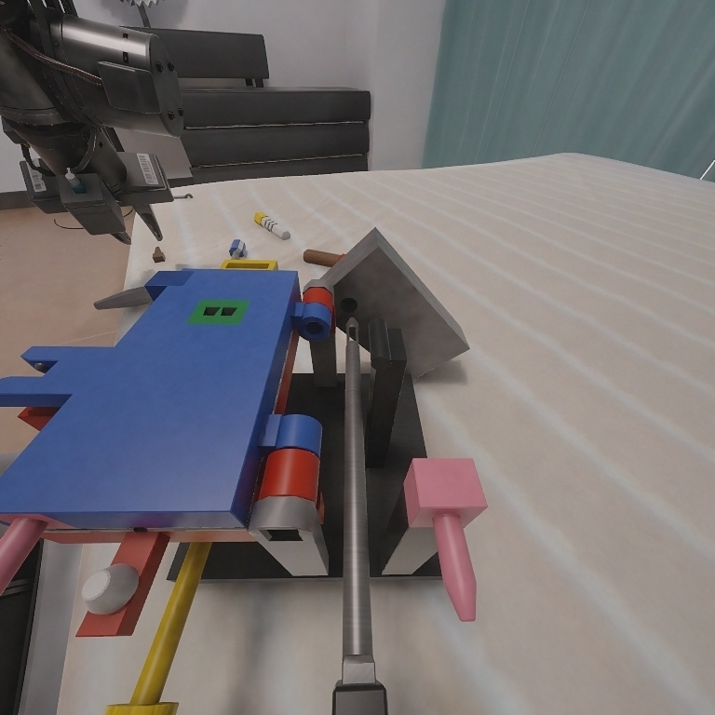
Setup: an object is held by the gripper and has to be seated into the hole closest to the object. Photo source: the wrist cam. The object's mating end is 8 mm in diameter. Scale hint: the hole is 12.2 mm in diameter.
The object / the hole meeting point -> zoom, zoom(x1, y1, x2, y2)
zoom(300, 270, 400, 370)
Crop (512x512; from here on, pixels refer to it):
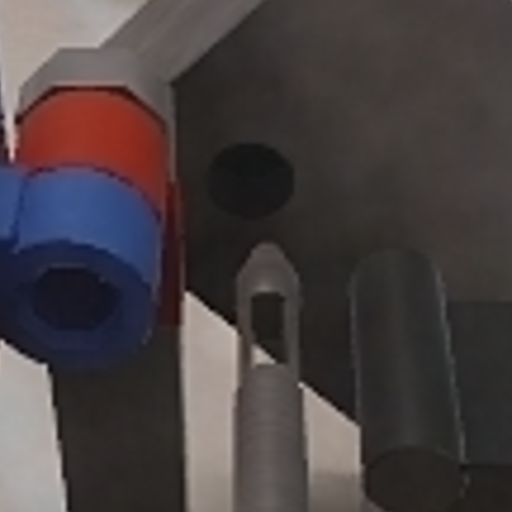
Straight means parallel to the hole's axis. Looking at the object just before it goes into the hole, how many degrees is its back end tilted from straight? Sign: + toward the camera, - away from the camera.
+2°
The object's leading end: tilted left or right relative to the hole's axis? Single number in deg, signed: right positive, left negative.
-1
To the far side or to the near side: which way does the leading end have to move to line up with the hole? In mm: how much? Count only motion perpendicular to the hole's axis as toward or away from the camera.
0.6 mm to the far side
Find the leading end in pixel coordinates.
(267, 253)
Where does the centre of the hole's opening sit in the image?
(250, 181)
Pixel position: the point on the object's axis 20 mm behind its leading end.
(268, 353)
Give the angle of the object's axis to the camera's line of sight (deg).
35
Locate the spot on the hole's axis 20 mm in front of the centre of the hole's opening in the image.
(248, 274)
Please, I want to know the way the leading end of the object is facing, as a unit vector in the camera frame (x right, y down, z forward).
[-0.02, -0.68, 0.73]
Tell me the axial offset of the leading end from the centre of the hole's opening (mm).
16.4
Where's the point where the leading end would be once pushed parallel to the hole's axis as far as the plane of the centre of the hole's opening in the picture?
(267, 178)
